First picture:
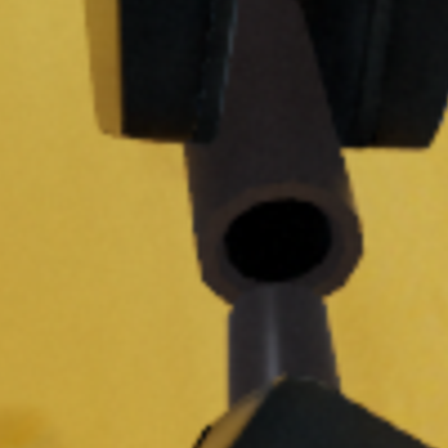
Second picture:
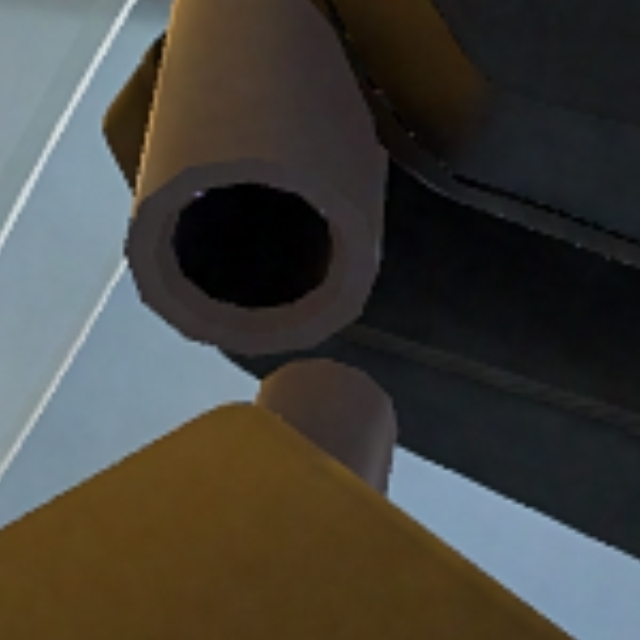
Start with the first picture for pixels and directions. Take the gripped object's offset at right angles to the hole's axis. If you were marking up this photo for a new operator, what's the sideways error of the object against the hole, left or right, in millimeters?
Left, 1 mm
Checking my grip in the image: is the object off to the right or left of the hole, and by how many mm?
Left, 1 mm
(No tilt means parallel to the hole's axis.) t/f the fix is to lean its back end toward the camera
true
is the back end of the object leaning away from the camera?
yes
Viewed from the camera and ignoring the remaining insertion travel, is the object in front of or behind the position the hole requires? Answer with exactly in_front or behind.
in_front
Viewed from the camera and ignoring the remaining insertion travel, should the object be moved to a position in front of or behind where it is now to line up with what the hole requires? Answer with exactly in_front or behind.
behind
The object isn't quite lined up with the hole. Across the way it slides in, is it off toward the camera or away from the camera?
toward
